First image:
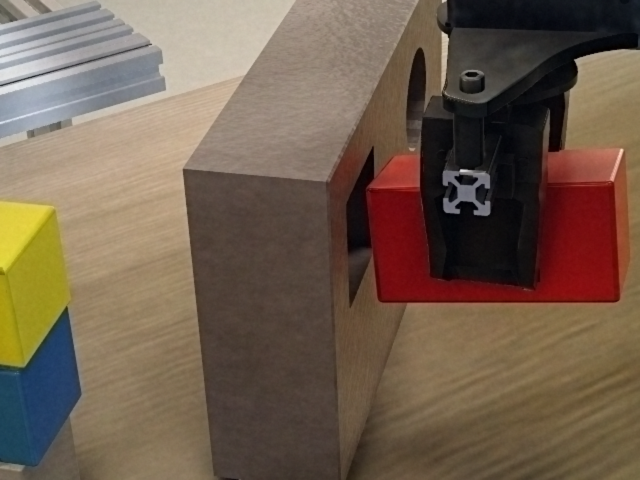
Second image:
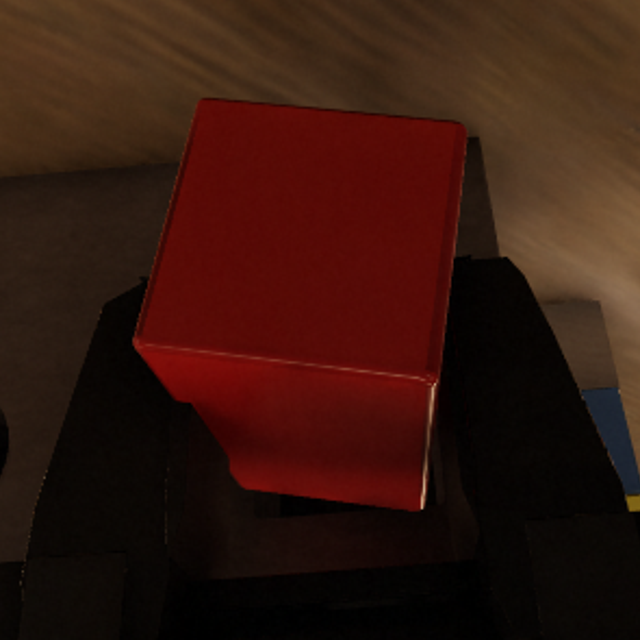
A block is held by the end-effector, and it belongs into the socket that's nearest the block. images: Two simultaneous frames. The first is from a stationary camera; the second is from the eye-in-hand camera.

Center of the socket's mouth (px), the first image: (361, 226)
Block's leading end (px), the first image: (383, 227)
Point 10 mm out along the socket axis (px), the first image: (399, 229)
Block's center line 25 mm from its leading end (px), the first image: (478, 225)
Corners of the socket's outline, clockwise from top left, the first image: (373, 143), (375, 246), (349, 310), (346, 204)
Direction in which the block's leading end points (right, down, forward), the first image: [-0.95, 0.01, 0.30]
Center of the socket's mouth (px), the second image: (345, 423)
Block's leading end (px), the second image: (344, 411)
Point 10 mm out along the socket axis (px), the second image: (340, 397)
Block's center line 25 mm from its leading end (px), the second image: (333, 356)
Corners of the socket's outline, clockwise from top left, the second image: (255, 352), (427, 337), (446, 504), (254, 519)
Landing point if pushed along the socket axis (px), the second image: (347, 426)
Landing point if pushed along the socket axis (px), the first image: (361, 225)
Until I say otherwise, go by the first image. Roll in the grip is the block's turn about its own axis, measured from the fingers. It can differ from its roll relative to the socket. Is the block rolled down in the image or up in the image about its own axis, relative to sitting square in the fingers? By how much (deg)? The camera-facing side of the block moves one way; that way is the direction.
12 degrees up
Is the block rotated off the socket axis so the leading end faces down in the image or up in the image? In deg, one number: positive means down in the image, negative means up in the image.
+6
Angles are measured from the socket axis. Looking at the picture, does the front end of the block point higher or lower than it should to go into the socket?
lower
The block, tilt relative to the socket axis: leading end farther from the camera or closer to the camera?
Farther
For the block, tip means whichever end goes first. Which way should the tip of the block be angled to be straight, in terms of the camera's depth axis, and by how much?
Toward the camera, 5°
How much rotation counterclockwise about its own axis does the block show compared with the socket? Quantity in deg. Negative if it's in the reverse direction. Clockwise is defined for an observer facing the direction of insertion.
-12
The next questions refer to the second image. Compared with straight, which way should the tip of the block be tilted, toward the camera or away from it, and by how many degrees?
Toward the camera, 8°
